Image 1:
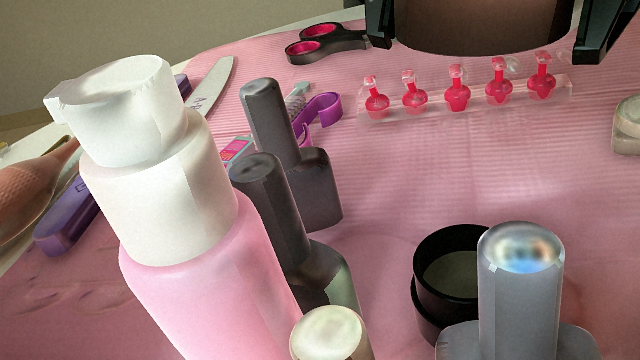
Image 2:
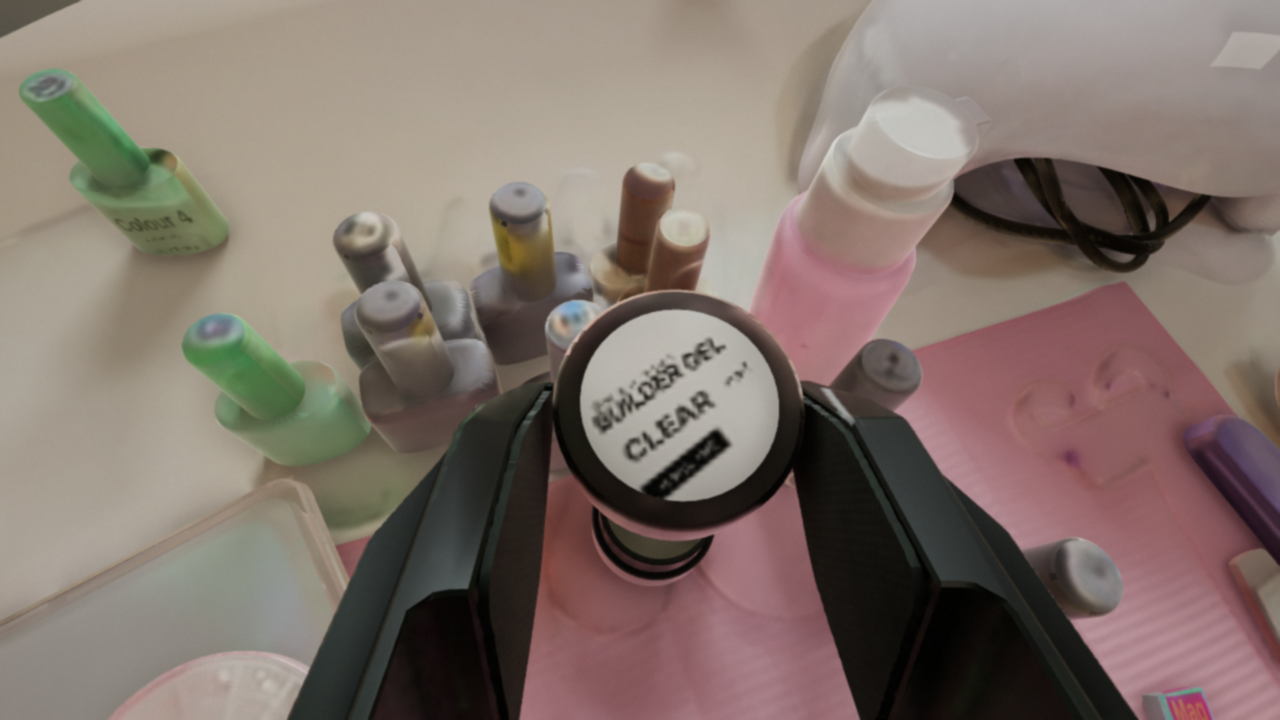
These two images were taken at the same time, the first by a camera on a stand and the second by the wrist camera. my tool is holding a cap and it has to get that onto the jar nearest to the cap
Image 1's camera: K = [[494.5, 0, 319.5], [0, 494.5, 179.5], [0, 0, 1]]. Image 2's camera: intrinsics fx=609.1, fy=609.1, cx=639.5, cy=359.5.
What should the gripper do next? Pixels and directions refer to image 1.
Tilt the cap's tail end 5° left and 5° towards the camera, pivoting on its bottom. Move the cap 6.7 mm left and 2.4 mm towards the camera. Then push it straight on.
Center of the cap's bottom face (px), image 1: [478, 29]
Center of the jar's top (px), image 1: [466, 259]
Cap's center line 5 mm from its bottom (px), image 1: [479, 6]
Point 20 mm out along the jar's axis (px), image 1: [461, 210]
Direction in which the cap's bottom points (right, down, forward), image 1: [0.12, 0.84, 0.53]
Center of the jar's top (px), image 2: [658, 503]
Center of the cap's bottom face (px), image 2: [672, 426]
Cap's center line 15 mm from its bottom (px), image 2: [680, 401]
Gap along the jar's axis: 71.5 mm
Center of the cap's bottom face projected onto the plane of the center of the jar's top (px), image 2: [638, 519]
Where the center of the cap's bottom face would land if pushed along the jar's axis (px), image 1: [488, 253]
